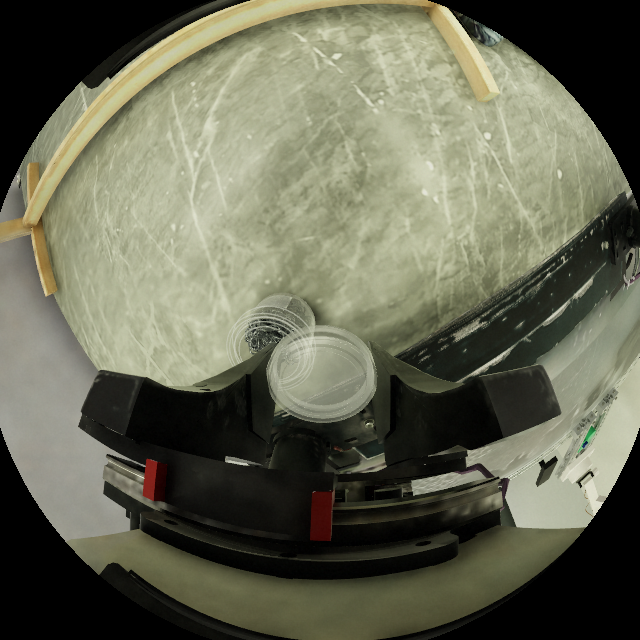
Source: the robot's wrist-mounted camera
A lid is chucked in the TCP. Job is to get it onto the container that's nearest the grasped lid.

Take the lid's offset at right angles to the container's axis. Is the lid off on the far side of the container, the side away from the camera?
No
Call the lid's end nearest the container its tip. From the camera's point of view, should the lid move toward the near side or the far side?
Toward the far side.
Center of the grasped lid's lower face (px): (321, 372)
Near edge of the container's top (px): (275, 322)
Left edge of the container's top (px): (233, 345)
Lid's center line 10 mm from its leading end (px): (321, 383)
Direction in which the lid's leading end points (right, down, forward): [0.05, -0.39, 0.92]
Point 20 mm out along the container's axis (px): (259, 374)
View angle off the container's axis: 36 deg
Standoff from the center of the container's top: 16.7 mm
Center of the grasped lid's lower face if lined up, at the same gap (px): (261, 371)
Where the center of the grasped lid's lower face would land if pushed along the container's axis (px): (323, 356)
